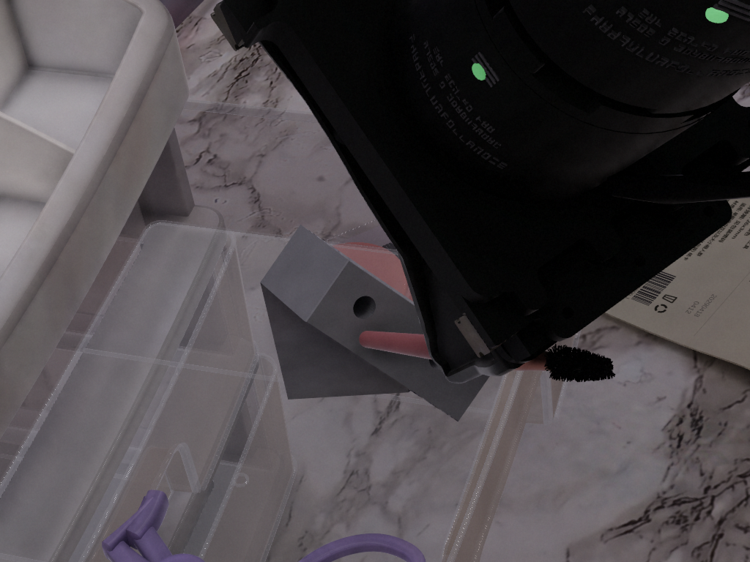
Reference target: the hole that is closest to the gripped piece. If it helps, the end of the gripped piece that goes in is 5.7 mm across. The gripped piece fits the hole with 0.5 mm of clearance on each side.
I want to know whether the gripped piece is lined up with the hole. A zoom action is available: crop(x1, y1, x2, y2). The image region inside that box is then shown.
crop(320, 250, 460, 390)
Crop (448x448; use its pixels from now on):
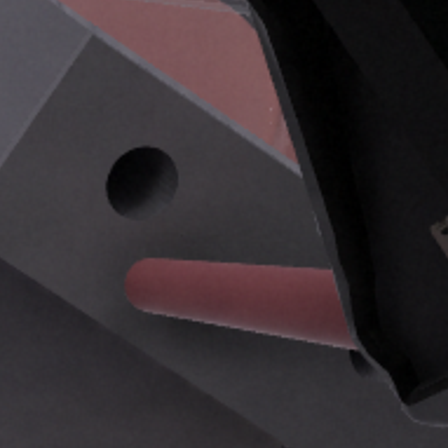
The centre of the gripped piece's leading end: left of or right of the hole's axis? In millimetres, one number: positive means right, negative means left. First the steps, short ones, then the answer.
Leading end at (144, 284), hole at (142, 183)
Gap along the axis ≈ 3.0 mm
Pushed straight in, it lands at (132, 274)
Its miss has a component of 10.2 px left
Scale that way ≈ 10.78 px/mm
Offset = 10.2 / 10.78 = 0.9 mm
=> -0.9
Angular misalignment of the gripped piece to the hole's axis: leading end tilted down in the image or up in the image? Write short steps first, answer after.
Leading end at (144, 284)
30 mm back along its center line: (310, 304)
If it were straight, that would be at (276, 394)
The difference has a component of 80.7 px up in the image
At about 11.45 px/mm, that's 80.7 / 11.45 = 7.0 mm
Its back end leans asin(7.0 / 30) = 13° that way, so its leading end points down in the image
=> Down
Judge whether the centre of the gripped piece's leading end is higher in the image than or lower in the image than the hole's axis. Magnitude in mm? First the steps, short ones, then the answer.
Leading end at (144, 284), hole at (142, 183)
Gap along the axis ≈ 3.0 mm
Pushed straight in, it lands at (132, 274)
Its miss has a component of 89.3 px down in the image
Scale that way ≈ 10.89 px/mm
Offset = 89.3 / 10.89 = 8.2 mm
=> Lower, 8.2 mm
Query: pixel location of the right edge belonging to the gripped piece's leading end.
(168, 281)
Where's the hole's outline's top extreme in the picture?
(142, 146)
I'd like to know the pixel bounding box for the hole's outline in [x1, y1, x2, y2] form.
[106, 146, 177, 220]
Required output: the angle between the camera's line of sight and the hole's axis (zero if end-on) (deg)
27 degrees
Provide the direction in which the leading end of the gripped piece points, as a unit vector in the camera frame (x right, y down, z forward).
[-0.46, -0.03, 0.89]
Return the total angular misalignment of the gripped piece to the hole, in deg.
15 degrees
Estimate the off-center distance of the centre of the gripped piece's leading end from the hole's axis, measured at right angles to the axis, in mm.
8.3 mm
